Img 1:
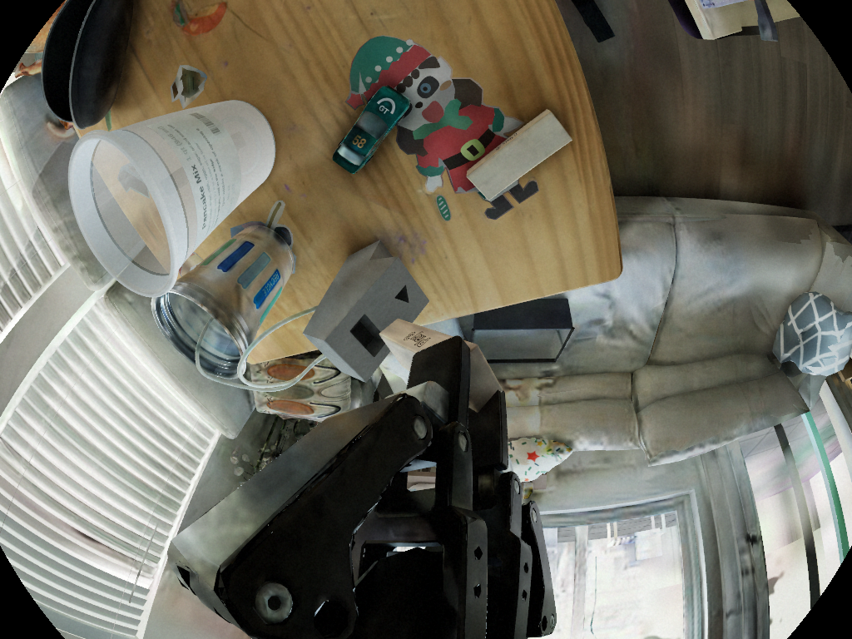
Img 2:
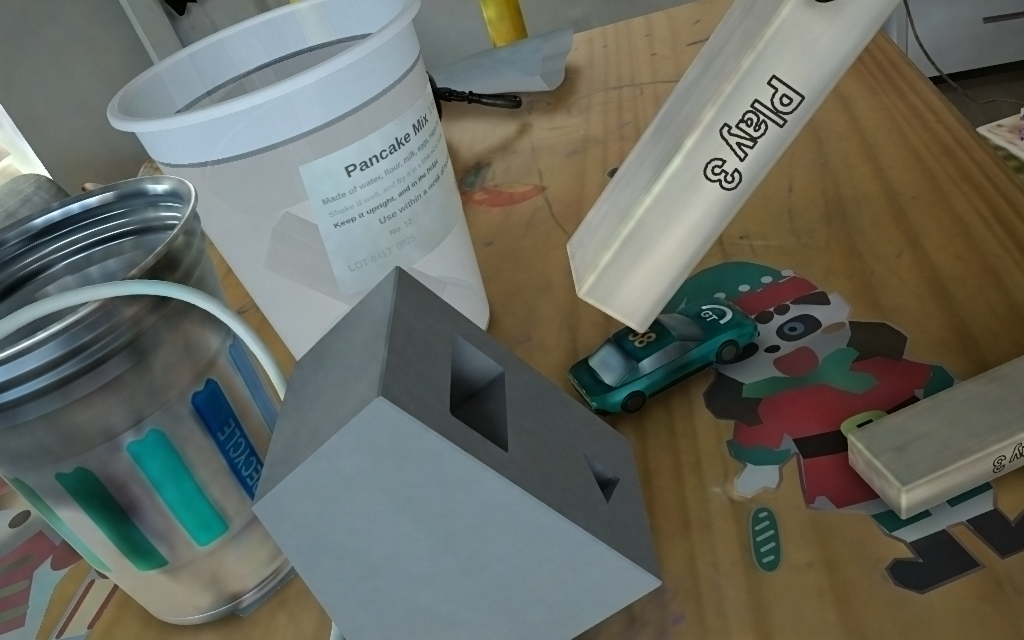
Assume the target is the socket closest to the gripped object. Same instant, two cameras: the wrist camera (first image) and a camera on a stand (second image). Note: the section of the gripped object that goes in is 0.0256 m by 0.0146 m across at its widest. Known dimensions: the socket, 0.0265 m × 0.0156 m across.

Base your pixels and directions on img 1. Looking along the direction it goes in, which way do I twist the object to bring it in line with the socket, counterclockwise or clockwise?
Twist it 7° counterclockwise.
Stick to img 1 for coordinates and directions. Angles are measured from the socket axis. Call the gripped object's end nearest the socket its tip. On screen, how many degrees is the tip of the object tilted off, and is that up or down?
6°, up
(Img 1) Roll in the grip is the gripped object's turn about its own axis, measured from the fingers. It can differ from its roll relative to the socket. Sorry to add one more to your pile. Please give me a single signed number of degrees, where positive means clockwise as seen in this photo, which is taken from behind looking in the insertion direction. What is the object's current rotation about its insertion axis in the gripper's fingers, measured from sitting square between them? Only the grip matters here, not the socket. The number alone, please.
8
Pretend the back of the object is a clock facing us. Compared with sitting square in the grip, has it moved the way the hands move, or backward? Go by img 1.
It has moved the way the hands move, 8°.
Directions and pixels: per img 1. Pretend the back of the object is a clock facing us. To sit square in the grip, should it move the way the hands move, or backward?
It should move backward, 8°.
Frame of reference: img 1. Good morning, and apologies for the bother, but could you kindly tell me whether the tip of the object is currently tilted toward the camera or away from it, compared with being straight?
Away
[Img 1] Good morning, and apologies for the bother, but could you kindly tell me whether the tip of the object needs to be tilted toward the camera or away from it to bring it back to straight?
Toward
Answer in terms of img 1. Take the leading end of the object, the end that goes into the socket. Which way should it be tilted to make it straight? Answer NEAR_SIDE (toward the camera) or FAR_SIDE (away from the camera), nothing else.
NEAR_SIDE
